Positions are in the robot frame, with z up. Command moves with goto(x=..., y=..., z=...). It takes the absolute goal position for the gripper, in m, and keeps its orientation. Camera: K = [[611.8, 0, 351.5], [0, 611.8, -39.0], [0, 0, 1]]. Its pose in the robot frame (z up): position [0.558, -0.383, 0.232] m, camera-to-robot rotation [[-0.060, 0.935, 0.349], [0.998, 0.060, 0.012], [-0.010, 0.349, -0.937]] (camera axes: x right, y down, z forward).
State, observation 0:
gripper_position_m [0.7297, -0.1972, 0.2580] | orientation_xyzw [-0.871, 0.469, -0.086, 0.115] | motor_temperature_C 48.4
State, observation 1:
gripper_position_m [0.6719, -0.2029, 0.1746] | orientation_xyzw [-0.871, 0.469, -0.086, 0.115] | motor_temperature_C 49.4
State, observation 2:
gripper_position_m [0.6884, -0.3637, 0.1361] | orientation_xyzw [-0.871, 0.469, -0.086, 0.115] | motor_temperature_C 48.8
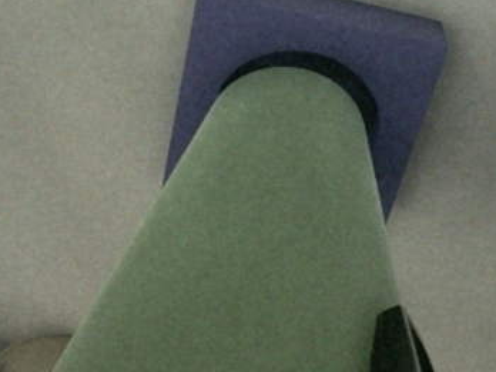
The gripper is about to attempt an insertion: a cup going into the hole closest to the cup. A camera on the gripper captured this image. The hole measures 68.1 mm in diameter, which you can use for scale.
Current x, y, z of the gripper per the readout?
[0.6884, -0.3637, 0.1361]
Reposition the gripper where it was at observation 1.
goto(x=0.6719, y=-0.2029, z=0.1746)
